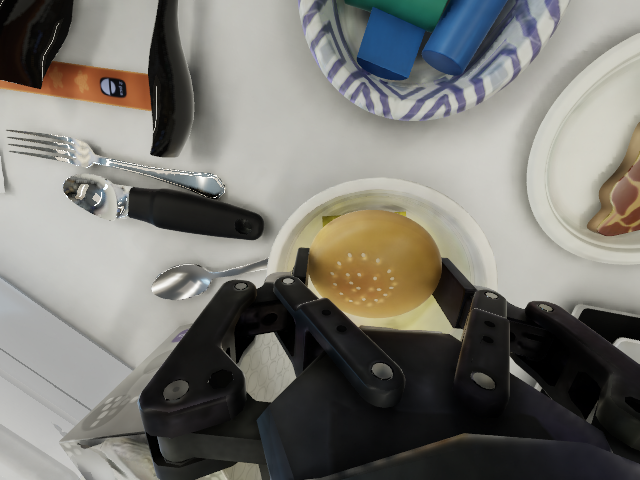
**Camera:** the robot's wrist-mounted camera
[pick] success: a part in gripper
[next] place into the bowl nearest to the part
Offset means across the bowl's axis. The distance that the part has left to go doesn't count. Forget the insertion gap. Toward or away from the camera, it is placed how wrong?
Too much toward the camera
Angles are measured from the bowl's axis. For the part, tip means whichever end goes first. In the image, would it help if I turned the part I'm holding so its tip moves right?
No
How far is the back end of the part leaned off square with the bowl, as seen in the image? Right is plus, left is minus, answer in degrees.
-2°
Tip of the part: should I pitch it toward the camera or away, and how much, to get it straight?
Away, 20°
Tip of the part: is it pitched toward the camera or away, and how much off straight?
Toward, 20°
